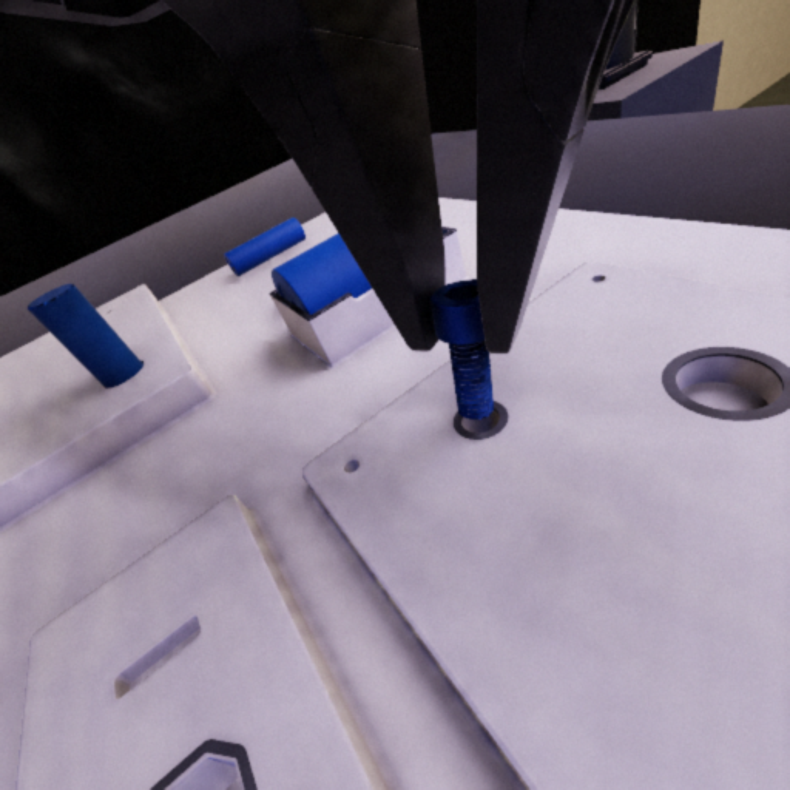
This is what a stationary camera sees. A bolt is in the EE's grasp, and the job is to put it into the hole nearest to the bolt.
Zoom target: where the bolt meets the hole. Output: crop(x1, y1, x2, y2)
crop(380, 310, 550, 480)
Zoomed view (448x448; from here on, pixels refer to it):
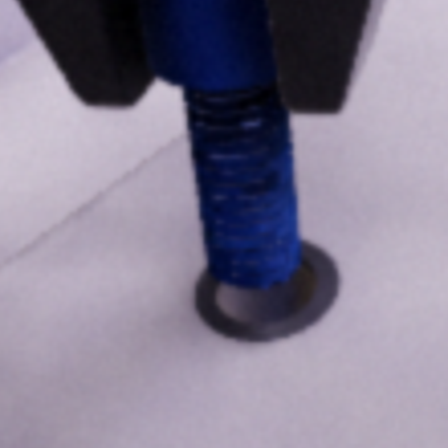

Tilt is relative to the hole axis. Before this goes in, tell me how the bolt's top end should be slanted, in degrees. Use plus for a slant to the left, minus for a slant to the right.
+6°

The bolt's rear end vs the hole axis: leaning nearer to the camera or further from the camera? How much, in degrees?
6 deg further

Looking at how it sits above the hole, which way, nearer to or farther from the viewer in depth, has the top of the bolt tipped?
Away from the viewer
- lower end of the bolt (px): (254, 263)
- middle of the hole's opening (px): (265, 286)
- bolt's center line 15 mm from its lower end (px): (237, 113)
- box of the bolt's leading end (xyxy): [207, 235, 301, 293]
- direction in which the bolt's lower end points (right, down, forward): [0.20, 0.80, 0.56]
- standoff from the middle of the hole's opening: 2.9 mm
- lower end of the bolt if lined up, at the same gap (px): (259, 263)
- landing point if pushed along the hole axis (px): (260, 286)
